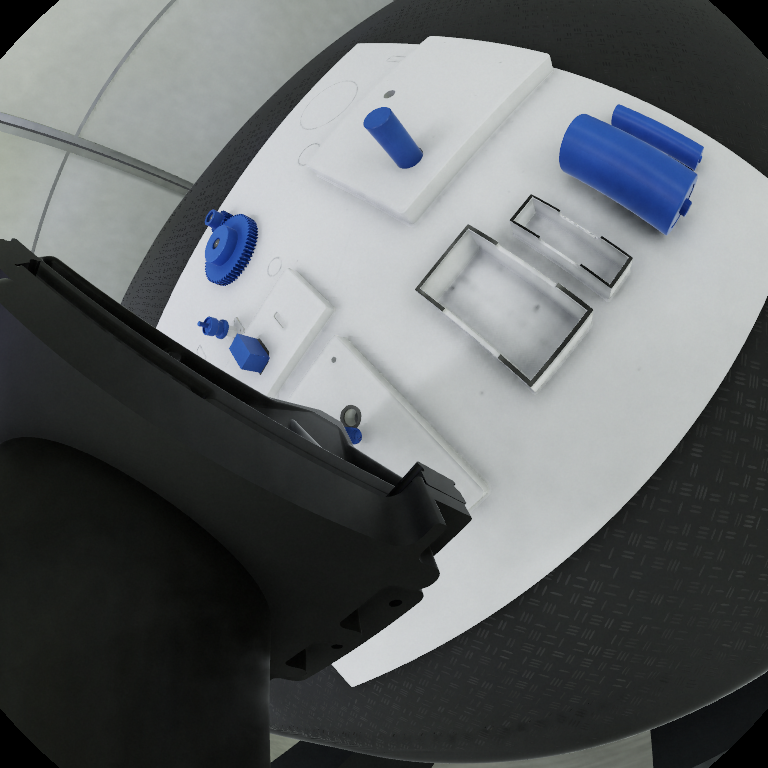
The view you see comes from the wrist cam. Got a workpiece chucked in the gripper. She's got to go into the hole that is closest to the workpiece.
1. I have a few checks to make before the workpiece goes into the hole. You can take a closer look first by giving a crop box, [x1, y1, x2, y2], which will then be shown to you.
[300, 390, 400, 490]
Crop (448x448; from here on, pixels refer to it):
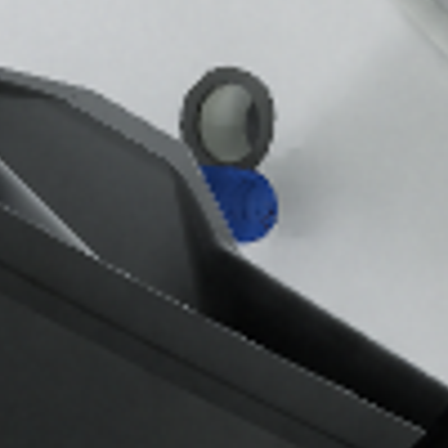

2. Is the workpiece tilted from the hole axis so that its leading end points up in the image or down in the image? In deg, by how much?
Down, 3°

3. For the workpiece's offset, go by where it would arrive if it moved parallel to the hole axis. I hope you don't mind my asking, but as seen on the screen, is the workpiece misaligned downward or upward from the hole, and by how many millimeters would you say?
Downward, 9 mm

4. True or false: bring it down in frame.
False

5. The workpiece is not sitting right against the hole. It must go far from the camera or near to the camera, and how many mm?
Far from the camera, by 5 mm.

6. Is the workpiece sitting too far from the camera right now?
No

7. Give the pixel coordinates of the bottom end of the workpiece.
[245, 206]

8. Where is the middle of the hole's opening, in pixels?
[226, 123]

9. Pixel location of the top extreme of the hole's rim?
[226, 83]

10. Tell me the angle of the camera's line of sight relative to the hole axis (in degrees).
35°

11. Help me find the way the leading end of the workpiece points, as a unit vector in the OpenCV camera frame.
[0.47, 0.15, 0.87]

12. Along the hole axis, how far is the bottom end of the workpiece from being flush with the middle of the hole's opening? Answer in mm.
3 mm

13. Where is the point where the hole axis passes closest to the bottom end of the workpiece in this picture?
[210, 122]

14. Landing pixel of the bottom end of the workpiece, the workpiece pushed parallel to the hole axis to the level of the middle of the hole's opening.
[261, 205]

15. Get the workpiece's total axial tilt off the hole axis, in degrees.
3°
